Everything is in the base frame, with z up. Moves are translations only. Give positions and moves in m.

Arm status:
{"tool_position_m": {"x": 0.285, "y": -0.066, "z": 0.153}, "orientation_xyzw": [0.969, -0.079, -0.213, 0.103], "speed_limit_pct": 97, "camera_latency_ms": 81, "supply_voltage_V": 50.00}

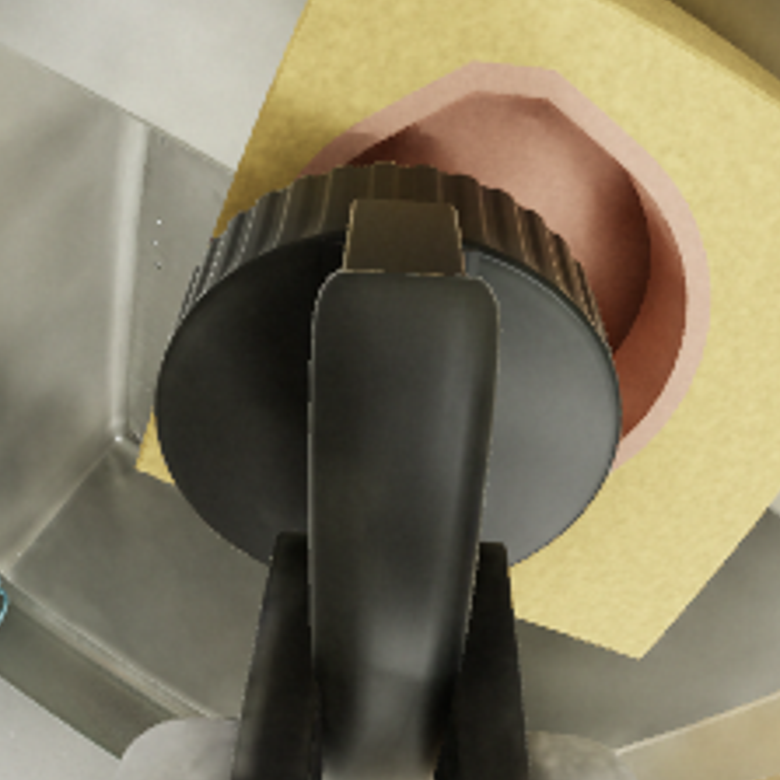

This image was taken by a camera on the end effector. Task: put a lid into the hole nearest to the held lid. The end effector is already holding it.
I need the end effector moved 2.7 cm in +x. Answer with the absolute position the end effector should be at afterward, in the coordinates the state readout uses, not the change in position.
{"x": 0.312, "y": -0.066, "z": 0.153}
